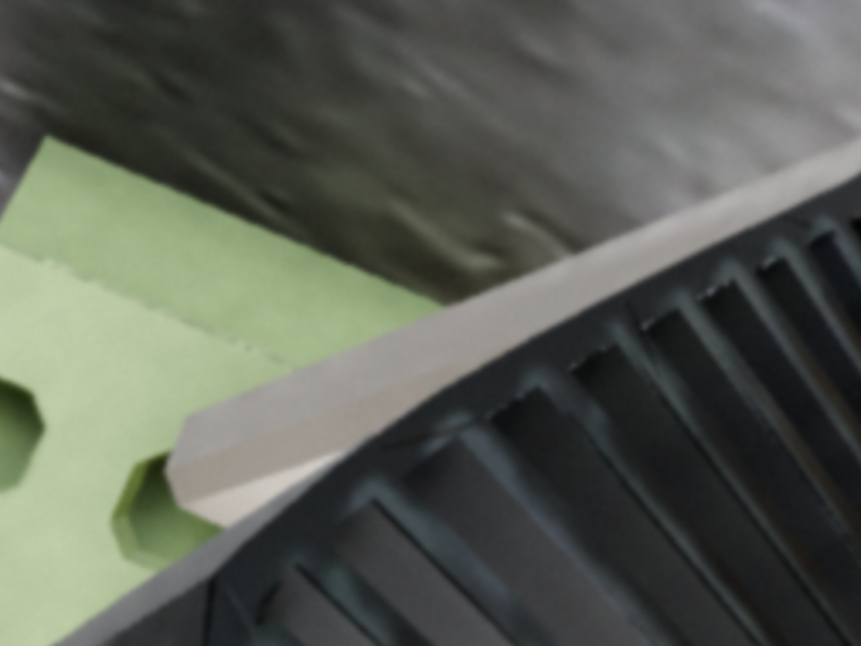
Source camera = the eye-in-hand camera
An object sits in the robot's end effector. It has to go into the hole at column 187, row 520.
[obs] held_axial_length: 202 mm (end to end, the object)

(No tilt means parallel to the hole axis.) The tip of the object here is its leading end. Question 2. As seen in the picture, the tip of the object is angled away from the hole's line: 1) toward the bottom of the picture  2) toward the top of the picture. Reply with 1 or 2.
1

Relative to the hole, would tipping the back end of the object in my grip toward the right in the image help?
No

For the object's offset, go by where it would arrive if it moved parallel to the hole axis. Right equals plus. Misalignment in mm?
5.0 mm

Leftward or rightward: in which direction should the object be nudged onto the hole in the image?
Leftward

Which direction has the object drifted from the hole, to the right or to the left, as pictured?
It has drifted to the right.

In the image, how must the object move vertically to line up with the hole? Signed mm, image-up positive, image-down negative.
-4.5 mm
